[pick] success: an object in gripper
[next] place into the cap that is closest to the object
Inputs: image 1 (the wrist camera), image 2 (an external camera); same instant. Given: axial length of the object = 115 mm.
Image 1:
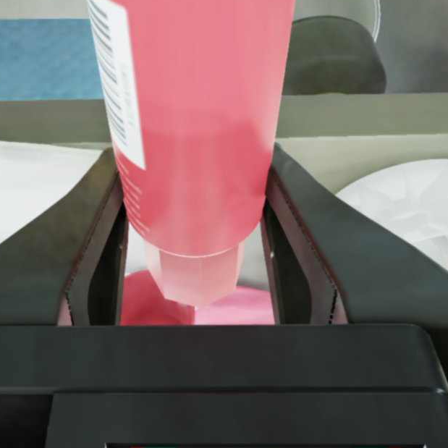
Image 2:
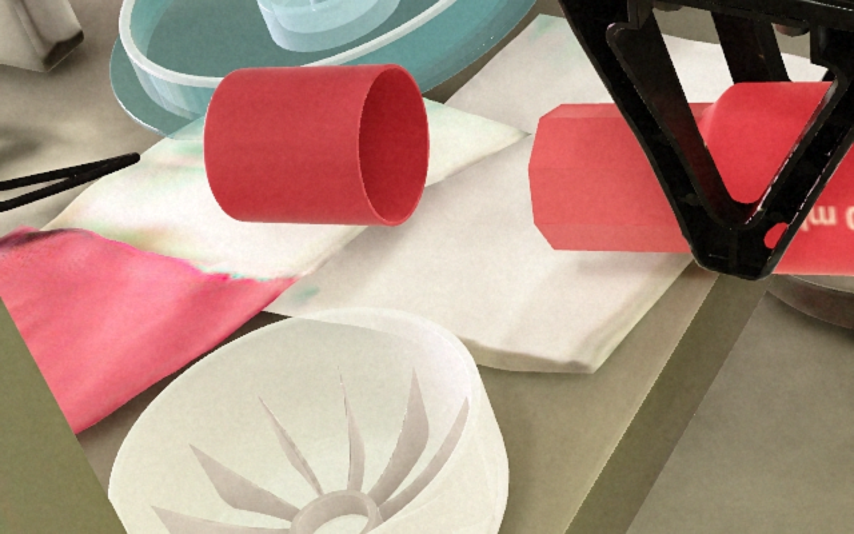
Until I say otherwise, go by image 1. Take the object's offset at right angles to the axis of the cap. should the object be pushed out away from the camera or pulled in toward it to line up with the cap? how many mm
pushed out away from the camera, 6.1 mm

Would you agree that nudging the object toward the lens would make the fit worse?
Yes

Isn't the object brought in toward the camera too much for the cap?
Yes

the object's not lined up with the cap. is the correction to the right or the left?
to the left

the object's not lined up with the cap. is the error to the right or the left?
to the right
